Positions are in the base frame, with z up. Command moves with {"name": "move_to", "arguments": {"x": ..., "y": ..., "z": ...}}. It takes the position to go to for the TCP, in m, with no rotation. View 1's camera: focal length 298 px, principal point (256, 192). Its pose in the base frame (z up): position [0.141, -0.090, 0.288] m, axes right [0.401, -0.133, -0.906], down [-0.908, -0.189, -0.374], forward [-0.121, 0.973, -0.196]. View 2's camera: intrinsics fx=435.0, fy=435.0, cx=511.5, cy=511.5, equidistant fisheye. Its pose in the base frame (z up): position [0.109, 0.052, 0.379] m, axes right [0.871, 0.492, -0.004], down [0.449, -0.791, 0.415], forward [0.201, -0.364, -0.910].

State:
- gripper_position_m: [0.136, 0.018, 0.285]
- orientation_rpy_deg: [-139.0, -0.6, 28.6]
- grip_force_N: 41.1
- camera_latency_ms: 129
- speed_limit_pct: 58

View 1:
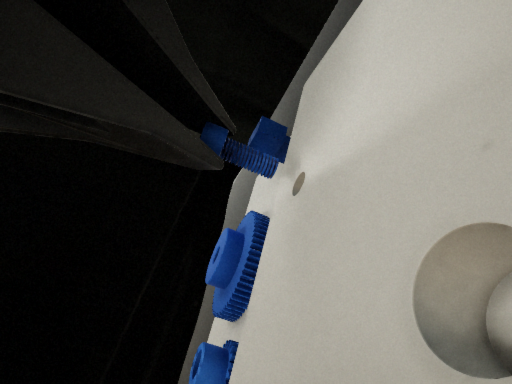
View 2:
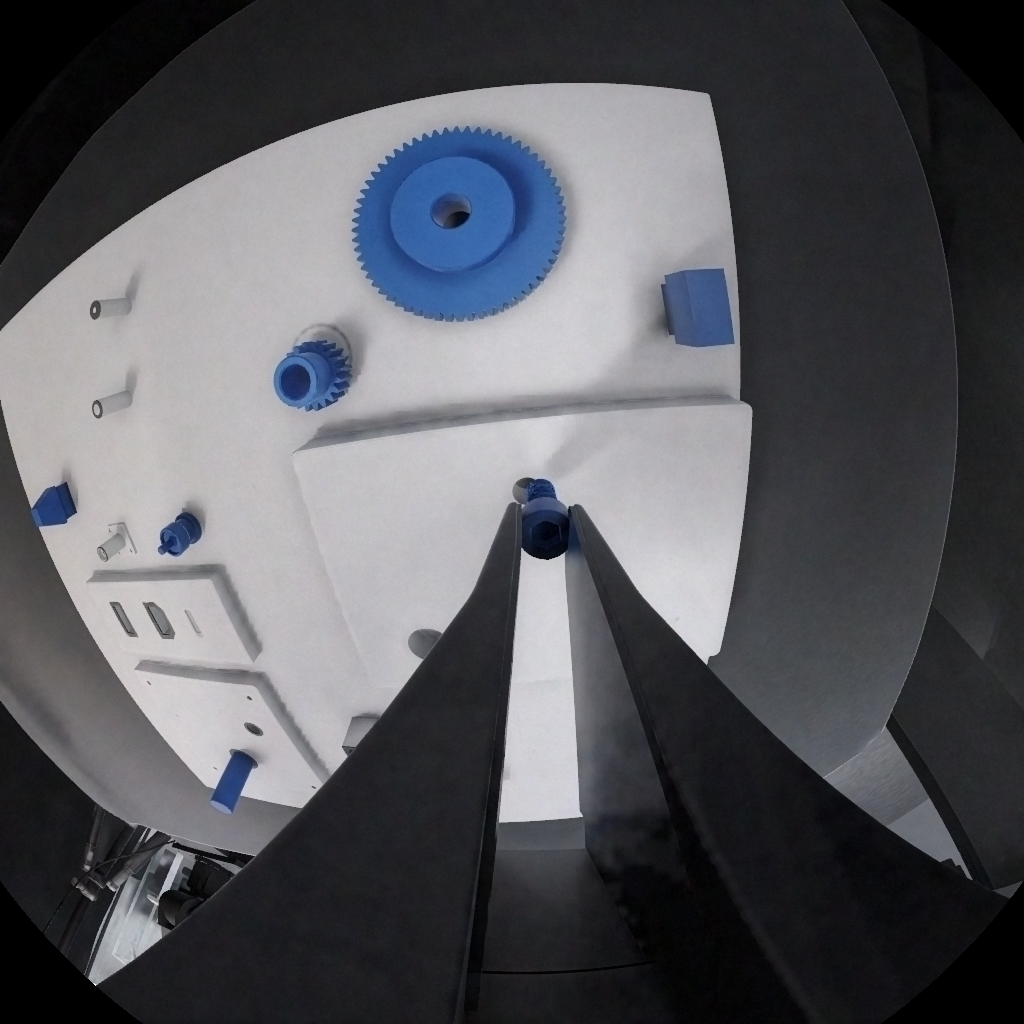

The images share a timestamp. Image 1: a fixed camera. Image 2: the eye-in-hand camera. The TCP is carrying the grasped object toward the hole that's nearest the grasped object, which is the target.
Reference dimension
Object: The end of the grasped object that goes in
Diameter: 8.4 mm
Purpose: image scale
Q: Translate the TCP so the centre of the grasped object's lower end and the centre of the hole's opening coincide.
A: {"name": "move_to", "arguments": {"x": 0.135, "y": 0.013, "z": 0.276}}
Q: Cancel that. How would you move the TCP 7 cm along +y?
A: {"name": "move_to", "arguments": {"x": 0.136, "y": 0.088, "z": 0.285}}
